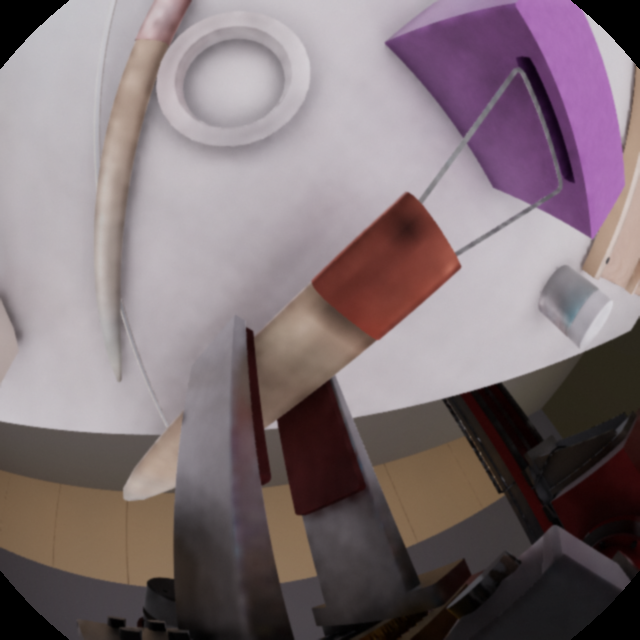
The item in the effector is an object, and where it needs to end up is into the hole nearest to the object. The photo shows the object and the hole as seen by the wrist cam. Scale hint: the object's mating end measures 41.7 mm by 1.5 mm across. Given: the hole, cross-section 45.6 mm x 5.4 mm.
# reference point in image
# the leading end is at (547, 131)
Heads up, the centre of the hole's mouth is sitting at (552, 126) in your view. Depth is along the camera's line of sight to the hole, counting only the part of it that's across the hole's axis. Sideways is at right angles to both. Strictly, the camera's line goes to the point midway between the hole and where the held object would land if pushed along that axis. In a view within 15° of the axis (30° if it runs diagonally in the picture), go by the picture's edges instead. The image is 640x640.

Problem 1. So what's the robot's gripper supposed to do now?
Swing the object's back end 6° to the right and 3° further from the camera, pivoting on its leading end. Turn it 3° clockwise, as seen from its back end. Then guide it straight in.
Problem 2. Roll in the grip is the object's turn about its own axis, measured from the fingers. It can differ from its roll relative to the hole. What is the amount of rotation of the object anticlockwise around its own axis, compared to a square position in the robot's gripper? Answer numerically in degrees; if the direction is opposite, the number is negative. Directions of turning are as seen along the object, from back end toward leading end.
1
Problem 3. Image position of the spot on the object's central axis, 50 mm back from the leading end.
(433, 237)
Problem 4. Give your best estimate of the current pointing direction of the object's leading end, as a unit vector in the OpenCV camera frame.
[0.70, -0.64, -0.31]
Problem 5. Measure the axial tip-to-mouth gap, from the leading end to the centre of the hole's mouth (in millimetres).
2.8 mm
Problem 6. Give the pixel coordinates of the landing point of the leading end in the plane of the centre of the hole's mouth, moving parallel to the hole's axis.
(551, 126)
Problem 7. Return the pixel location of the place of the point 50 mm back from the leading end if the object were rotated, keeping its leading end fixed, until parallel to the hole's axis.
(447, 254)
